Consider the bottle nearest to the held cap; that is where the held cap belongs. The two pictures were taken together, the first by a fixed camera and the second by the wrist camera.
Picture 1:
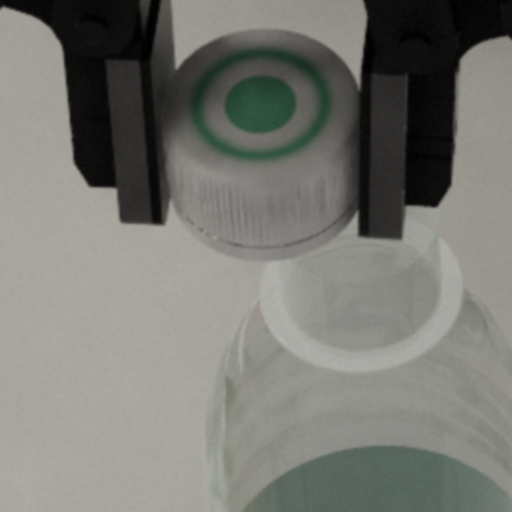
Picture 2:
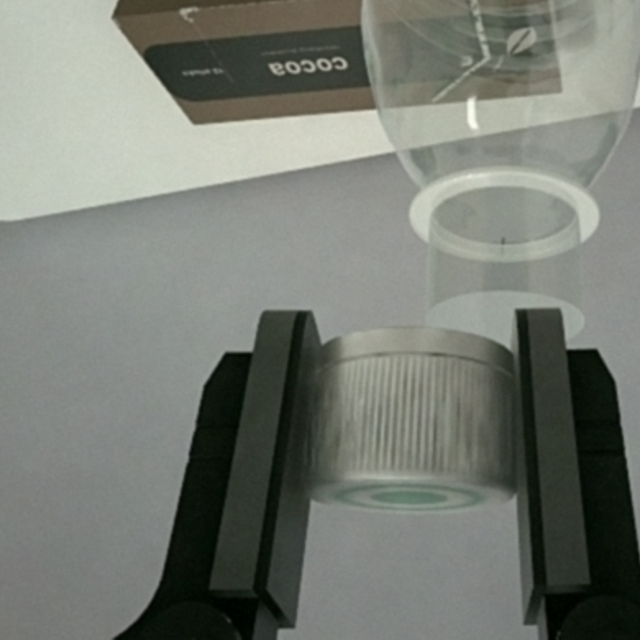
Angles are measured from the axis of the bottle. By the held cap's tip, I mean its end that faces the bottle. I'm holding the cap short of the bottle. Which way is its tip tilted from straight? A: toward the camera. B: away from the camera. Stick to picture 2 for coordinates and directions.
A
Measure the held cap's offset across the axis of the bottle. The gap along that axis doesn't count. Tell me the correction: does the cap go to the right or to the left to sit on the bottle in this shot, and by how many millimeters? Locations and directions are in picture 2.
To the right, 13.5 millimeters
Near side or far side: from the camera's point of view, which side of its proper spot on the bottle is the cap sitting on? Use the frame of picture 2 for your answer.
Near side
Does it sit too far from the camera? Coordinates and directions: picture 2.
No.
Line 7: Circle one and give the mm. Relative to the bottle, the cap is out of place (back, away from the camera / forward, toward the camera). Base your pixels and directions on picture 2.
Forward, toward the camera, 1.1 mm
